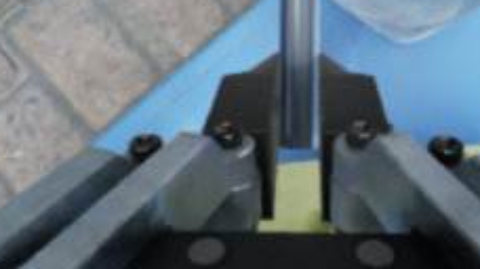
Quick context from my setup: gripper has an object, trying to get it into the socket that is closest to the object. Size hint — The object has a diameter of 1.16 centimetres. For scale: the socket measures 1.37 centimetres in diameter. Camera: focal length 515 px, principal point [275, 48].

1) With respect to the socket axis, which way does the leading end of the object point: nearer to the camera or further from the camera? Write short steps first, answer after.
If it were straight, the object would be seen about 60° from end-on
It's seen about 82° from end-on
Its back end leans 82 - 60 = 22° further from the camera, so its leading end points nearer to the camera
So: Nearer
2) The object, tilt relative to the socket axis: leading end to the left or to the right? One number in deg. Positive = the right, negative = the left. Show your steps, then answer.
Leading end at [298, 146]
30 mm back along its center line: [299, 41]
If it were straight, that would be at [282, 48]
The difference has a component of 19.0 px to the right
At about 3.62 px/mm, that's 19.0 / 3.62 = 5.2 mm
Its back end leans asin(5.2 / 30) = 10° that way, so its leading end points to the left
So: -10
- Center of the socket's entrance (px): [310, 224]
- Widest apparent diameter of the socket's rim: 46 px
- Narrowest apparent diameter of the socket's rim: 30 px
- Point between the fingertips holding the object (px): [299, 58]
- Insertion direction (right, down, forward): [0.16, 0.93, 0.32]
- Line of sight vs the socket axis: 52°
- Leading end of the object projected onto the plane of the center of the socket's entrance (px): [311, 224]
